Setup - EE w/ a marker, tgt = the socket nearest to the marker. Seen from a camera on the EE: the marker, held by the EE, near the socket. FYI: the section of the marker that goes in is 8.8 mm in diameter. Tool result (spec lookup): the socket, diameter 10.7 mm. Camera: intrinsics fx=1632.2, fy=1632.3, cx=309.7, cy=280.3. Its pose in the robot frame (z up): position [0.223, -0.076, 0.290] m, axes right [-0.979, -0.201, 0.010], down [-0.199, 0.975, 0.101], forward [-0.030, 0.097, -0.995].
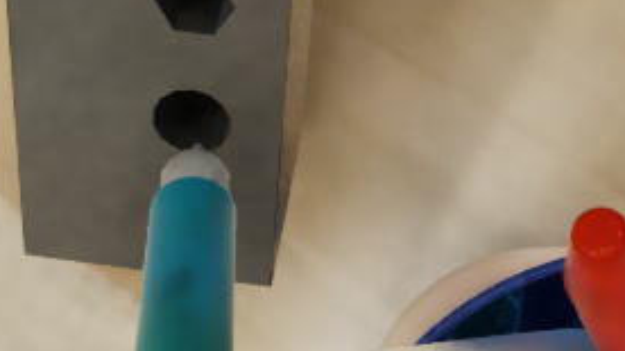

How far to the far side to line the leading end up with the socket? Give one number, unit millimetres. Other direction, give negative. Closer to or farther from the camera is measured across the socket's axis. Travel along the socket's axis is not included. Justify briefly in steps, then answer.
Leading end at (197, 146), socket at (191, 121)
Gap along the axis ≈ 5.2 mm
Pushed straight in, it lands at (204, 122)
Its miss has a component of 3.0 px to the near side
Scale that way ≈ 5.84 px/mm
Offset = 3.0 / 5.84 = 0.5 mm
So: 0.5
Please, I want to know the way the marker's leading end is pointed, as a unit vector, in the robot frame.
[0.12, -0.51, -0.85]
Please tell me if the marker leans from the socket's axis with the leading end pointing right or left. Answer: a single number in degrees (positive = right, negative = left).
-6
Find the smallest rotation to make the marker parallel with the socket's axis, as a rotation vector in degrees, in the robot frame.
[-7, 5, -4]
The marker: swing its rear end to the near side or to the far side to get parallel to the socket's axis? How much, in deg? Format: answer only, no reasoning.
far side, 7°
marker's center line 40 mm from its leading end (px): (184, 340)
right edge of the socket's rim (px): (230, 132)
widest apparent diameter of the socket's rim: 80 px
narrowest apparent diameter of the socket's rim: 61 px
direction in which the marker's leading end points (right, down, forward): [-0.02, -0.61, 0.79]
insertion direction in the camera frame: [0.12, -0.68, 0.72]
